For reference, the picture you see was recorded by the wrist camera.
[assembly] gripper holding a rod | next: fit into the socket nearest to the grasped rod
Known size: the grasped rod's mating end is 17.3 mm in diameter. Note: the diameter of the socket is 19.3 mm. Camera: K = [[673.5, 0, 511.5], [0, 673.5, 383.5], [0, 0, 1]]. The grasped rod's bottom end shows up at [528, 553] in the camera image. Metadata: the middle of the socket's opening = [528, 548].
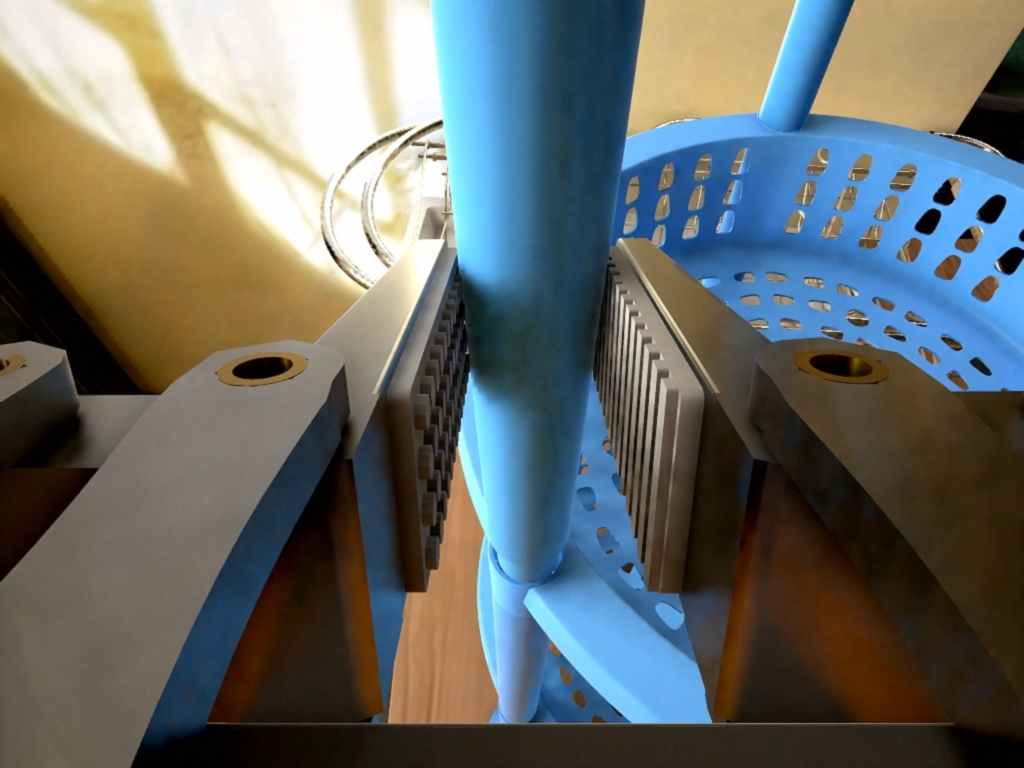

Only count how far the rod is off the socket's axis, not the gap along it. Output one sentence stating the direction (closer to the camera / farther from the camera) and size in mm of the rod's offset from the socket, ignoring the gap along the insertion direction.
The rod is 2 mm closer to the camera.
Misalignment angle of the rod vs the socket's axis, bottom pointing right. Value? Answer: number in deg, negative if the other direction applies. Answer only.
1
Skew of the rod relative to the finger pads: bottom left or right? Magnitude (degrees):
0°
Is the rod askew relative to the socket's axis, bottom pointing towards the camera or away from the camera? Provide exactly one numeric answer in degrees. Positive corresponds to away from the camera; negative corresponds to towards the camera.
0
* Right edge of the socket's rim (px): [562, 550]
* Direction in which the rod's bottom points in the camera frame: [0.01, 0.58, 0.81]
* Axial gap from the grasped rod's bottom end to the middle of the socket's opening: 1 mm
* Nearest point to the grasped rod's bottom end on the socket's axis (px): [528, 546]
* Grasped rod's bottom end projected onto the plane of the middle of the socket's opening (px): [528, 555]
